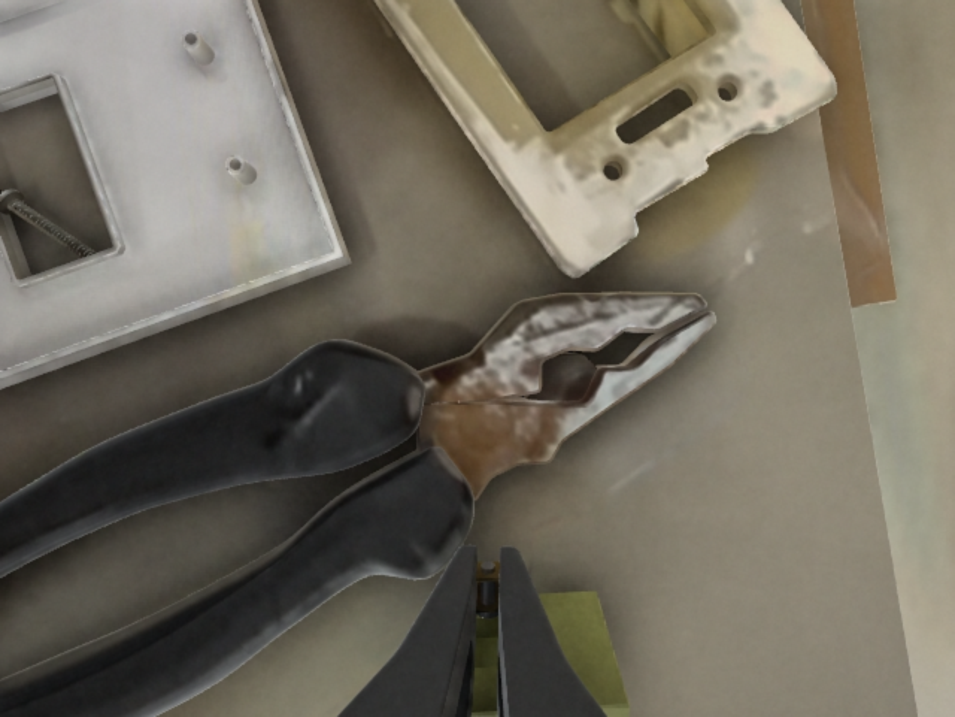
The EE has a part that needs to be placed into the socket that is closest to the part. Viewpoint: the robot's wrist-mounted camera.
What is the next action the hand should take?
Tilt the part's back end 13.2° to the near side, pivoting on its leading end. Move the part 3.2 mm to the far side. Then slide it straight in.

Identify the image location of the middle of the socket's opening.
(489, 641)

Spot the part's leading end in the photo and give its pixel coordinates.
(488, 614)

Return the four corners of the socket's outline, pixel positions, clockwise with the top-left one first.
(460, 619), (514, 616), (520, 665), (462, 668)

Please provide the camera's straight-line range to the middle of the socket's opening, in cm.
12.8 cm

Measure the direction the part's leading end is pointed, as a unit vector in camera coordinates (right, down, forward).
[0.01, 0.98, 0.22]

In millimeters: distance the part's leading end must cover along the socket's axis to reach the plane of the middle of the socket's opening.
11.5 mm

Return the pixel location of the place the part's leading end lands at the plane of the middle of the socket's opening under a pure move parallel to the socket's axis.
(488, 655)
